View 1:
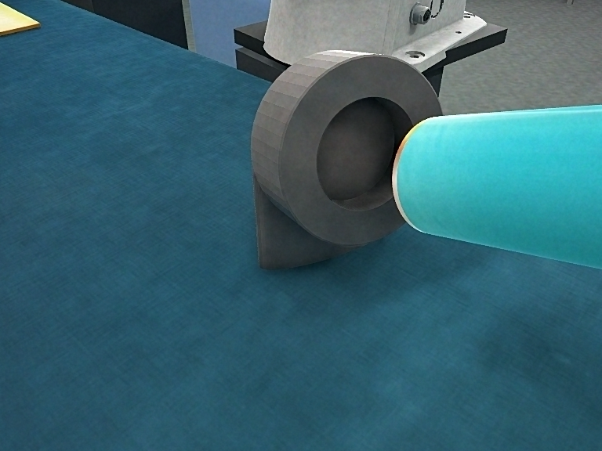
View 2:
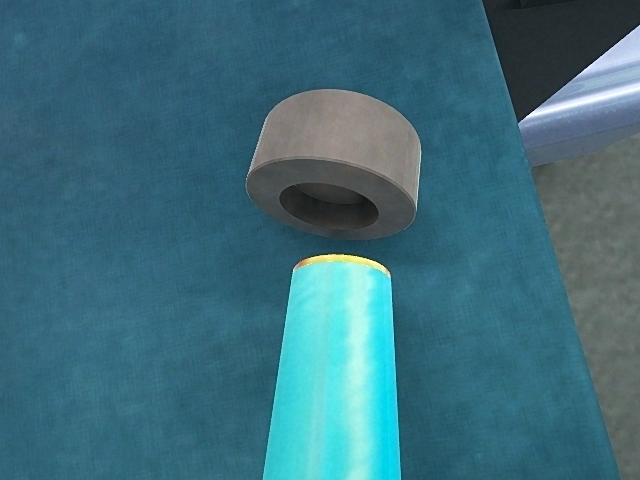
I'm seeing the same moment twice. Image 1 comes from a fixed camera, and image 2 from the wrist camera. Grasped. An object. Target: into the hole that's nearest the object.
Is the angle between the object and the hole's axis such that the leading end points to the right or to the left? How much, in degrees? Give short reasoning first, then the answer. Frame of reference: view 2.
Leading end at (340, 275)
50 mm back along its center line: (334, 411)
If it were straight, that would be at (319, 405)
The difference has a component of 13.9 px to the right
At about 2.81 px/mm, that's 13.9 / 2.81 = 4.9 mm
Its back end leans asin(4.9 / 50) = 6° that way, so its leading end points to the left
=> Left, 6°
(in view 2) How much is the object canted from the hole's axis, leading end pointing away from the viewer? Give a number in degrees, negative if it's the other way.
11
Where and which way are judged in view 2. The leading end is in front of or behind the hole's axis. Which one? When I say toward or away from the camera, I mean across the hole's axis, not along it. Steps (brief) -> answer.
View 2: leading end at (340, 275), hole at (328, 209)
View 1: leading end at (436, 175), hole at (368, 156)
Let g be the gap along the axis, d the offset away from view 2's camera, and s the offset to the right in view 2
s ≈ 10.9 mm
In view 2 it looks 26.7 mm out along the axis: 0.91 g + 0.42 d - 0.02 s = 26.7
In view 1 it looks -2.8 mm across the axis (down is positive): 0.88 d - 0.47 s = -2.8
Solving: g = 28.4 mm, d = 2.6 mm
=> Behind
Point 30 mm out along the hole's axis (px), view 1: (414, 175)
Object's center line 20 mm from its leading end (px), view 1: (481, 178)
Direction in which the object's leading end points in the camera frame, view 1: [-0.49, -0.13, 0.86]
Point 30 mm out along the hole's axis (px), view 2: (315, 273)
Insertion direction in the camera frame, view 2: [0.19, -0.93, 0.32]
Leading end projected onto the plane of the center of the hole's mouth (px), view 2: (350, 216)
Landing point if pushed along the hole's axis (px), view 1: (391, 158)
